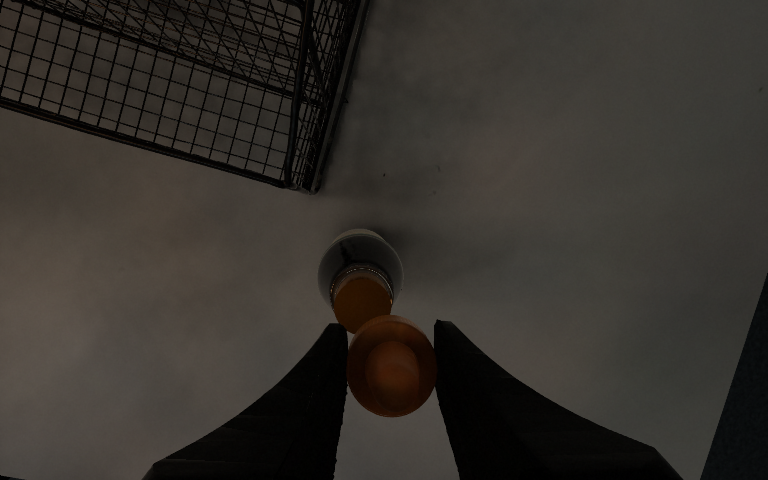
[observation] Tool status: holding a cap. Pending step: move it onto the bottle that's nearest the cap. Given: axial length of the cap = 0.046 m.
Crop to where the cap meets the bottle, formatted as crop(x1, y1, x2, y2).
crop(210, 150, 540, 480)
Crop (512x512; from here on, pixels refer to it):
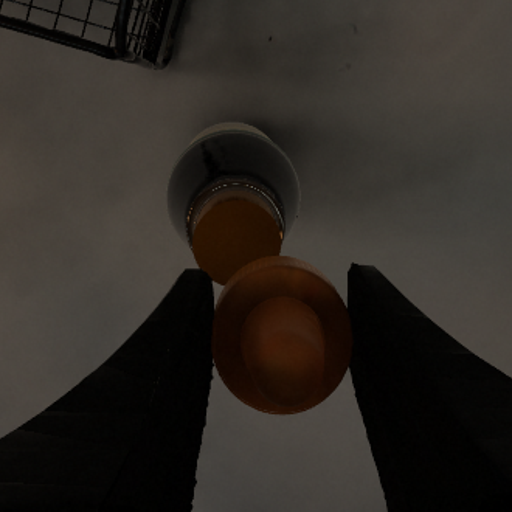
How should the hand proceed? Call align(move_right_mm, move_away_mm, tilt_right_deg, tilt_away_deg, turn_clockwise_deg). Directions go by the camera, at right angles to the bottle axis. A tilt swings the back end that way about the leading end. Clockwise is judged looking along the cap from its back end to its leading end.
align(-7.4, -14.1, 1, 14, 0)
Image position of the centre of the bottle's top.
[237, 244]
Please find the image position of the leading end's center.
[279, 321]
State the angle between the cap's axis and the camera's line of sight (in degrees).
10
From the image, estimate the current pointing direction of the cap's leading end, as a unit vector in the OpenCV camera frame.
[-0.02, 0.16, 0.99]
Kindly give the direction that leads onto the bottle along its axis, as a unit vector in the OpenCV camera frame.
[-0.08, -0.08, 0.99]
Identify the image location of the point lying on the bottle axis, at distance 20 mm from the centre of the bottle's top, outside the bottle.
[238, 267]
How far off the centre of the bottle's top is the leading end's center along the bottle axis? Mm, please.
23.2 mm
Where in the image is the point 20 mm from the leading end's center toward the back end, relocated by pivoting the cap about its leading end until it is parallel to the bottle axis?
[289, 363]
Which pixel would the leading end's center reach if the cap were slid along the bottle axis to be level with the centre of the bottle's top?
[270, 286]
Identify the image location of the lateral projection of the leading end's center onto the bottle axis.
[239, 271]
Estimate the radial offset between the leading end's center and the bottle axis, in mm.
16.0
